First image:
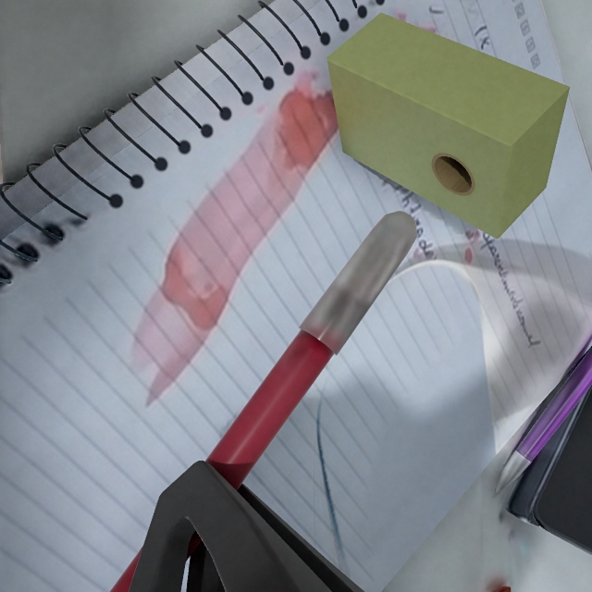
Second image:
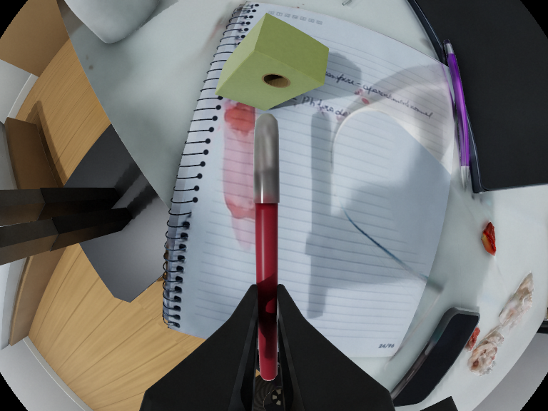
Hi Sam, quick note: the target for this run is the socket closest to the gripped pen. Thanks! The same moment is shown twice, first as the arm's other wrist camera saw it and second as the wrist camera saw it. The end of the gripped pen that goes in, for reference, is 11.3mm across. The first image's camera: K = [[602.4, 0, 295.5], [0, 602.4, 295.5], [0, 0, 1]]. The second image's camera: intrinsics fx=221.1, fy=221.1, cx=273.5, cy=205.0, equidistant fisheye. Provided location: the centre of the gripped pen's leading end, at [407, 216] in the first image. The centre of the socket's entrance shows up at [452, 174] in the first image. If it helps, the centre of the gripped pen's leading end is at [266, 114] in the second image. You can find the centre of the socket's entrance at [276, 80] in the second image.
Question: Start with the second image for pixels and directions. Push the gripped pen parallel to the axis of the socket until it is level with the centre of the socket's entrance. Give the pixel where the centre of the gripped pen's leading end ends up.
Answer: [274, 80]
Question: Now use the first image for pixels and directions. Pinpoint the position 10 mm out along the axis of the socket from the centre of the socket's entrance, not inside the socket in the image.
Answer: [429, 198]
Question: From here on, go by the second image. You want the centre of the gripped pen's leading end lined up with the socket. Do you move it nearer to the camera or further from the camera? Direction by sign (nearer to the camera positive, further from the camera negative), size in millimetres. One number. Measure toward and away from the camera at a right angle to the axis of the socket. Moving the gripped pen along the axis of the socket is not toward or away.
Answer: -0.2
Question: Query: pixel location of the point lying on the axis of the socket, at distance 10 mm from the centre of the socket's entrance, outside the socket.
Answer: [271, 98]
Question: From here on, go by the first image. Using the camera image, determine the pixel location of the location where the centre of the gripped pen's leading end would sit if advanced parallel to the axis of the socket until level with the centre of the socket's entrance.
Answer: [452, 172]
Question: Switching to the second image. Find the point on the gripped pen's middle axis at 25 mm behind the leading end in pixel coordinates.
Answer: [266, 167]
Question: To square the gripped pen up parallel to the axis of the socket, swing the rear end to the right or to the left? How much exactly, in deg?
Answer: 11° left
